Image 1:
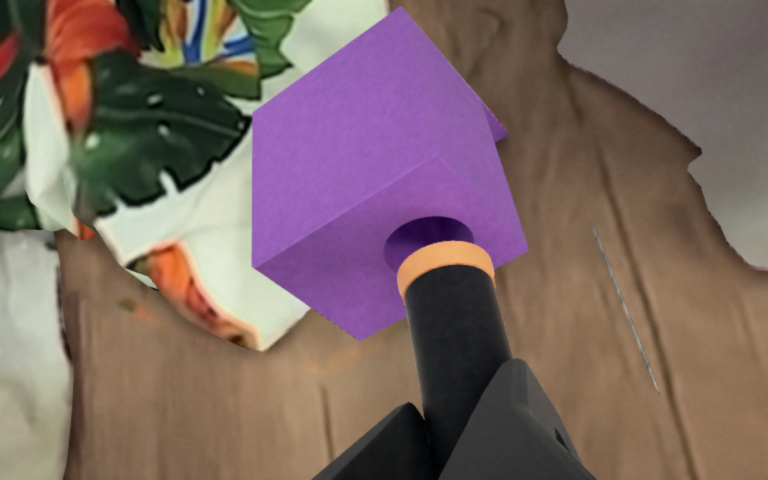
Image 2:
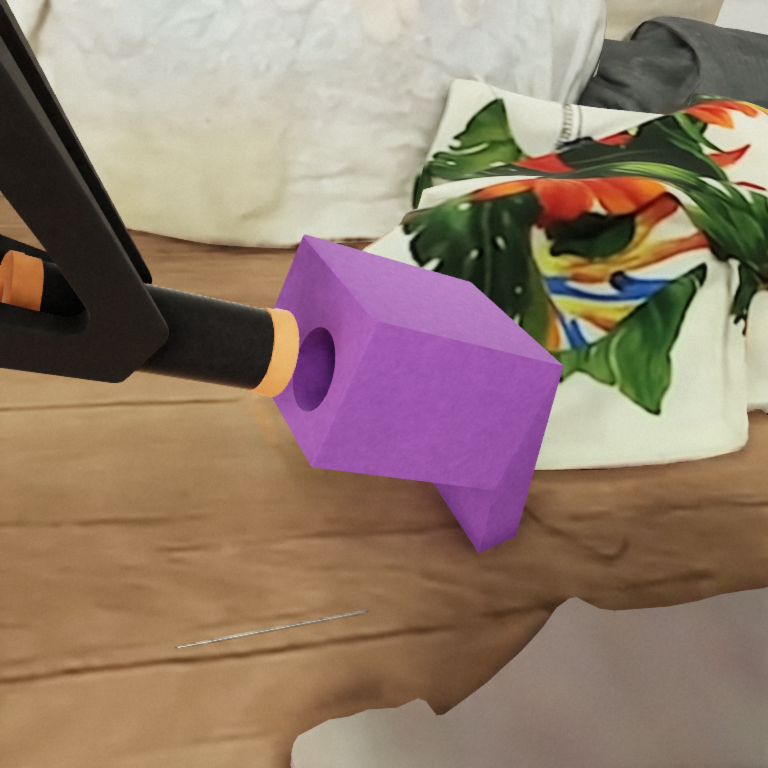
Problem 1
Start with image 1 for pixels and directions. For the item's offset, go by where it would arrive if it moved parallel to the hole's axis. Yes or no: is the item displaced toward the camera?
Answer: Yes
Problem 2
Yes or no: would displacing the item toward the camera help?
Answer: No
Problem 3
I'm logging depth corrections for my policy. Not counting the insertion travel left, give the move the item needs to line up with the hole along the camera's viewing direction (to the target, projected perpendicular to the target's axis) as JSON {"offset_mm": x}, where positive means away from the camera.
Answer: {"offset_mm": 6}
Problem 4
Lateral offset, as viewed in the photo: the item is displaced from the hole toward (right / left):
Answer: Right
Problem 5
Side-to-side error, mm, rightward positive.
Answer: 2 mm
